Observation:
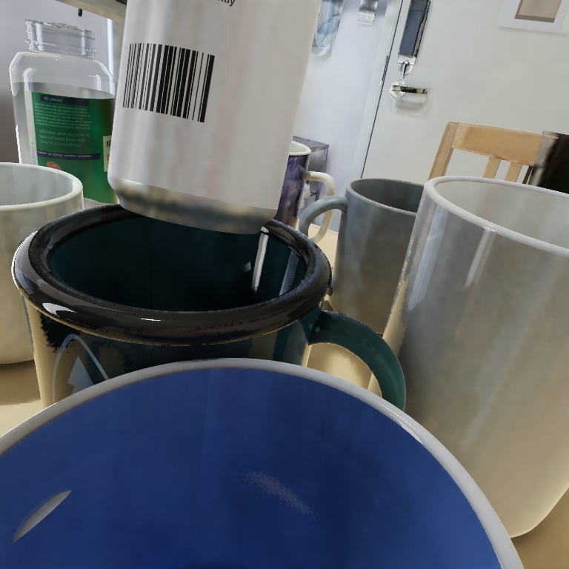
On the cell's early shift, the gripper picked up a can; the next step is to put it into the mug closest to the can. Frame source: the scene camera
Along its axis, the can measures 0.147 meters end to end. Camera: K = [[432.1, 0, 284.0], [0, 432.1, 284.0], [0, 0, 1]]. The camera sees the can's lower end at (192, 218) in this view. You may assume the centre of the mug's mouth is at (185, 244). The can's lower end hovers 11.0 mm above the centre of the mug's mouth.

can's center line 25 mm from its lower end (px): (205, 141)
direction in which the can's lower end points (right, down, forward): [-0.21, 0.95, 0.21]
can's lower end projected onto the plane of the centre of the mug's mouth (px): (190, 249)

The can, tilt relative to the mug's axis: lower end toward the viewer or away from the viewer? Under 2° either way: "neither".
toward

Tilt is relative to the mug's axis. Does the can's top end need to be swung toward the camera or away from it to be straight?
The top end needs to be swung toward the camera.

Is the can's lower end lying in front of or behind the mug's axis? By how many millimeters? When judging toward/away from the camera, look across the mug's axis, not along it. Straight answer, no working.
3.3 mm in front

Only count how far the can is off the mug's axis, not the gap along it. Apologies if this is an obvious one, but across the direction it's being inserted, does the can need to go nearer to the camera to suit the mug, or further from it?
further

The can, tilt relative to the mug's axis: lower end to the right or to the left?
left
